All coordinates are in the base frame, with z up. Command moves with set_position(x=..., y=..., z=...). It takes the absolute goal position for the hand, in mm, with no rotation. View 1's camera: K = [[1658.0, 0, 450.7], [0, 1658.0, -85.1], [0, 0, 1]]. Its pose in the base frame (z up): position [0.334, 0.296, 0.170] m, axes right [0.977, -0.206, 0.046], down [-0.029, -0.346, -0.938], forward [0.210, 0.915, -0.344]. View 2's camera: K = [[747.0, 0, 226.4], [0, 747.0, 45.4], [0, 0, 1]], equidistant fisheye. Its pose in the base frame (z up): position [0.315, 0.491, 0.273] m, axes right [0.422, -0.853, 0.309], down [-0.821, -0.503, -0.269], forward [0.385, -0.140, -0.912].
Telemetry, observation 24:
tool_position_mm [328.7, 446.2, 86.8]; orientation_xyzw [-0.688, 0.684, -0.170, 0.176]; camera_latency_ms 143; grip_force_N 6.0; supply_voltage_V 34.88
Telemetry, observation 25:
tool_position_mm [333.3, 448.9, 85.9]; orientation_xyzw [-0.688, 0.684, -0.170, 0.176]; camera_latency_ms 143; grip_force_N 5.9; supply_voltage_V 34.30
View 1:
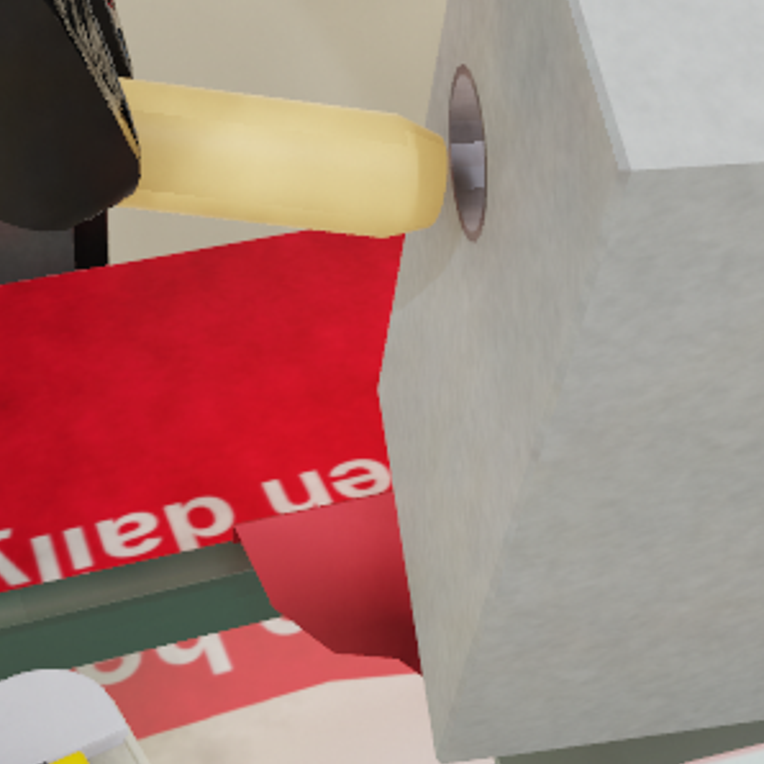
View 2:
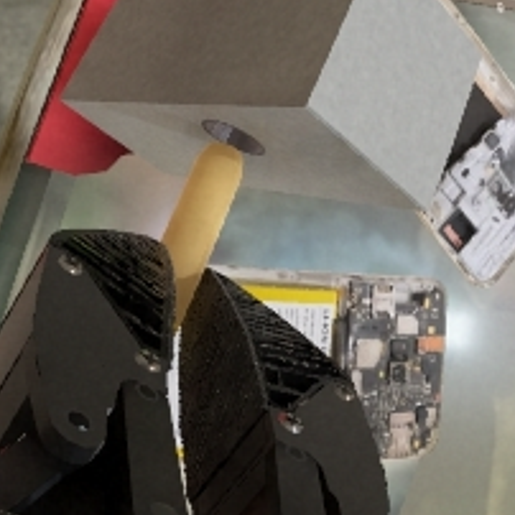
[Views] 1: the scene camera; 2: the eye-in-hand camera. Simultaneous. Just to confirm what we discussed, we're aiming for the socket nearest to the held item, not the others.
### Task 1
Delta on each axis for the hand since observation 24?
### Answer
[4.6, 2.7, -0.9]
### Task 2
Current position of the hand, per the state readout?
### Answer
[333.3, 448.9, 85.9]
